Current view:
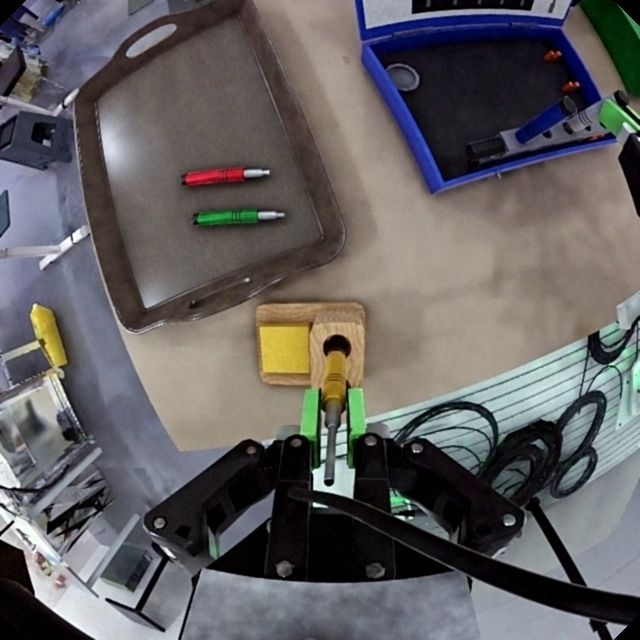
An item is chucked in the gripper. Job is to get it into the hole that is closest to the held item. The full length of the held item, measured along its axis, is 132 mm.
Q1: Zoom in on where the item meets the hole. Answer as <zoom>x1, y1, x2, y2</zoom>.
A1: <zoom>270, 270, 370, 370</zoom>
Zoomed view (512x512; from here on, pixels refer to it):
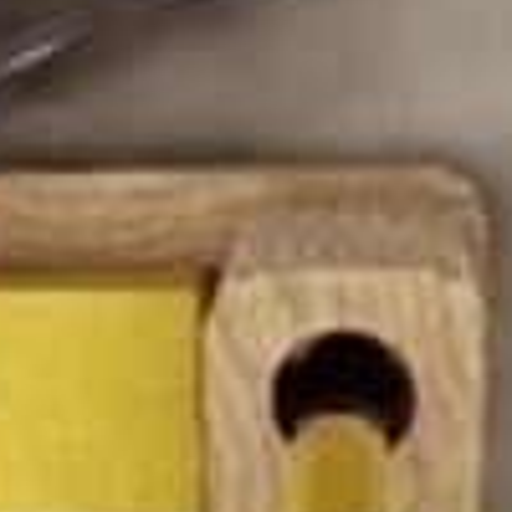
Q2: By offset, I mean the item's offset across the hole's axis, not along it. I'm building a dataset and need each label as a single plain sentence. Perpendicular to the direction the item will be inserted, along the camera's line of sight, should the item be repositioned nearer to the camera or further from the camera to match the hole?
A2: It should be repositioned further from the camera.
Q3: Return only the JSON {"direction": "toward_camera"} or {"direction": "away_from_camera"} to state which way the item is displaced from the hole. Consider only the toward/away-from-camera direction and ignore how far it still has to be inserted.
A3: {"direction": "toward_camera"}
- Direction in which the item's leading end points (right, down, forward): [0.07, -0.24, 0.97]
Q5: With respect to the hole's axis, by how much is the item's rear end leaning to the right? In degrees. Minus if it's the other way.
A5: 0
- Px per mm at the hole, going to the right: 6.1
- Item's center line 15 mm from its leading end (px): x=338, y=476
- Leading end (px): x=340, y=437
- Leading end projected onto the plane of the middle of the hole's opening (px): x=344, y=378
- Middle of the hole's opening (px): x=343, y=399
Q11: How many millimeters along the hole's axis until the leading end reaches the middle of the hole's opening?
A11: Can't tell exactly at this size: roughly 22 to 48 mm. A closer look would help.
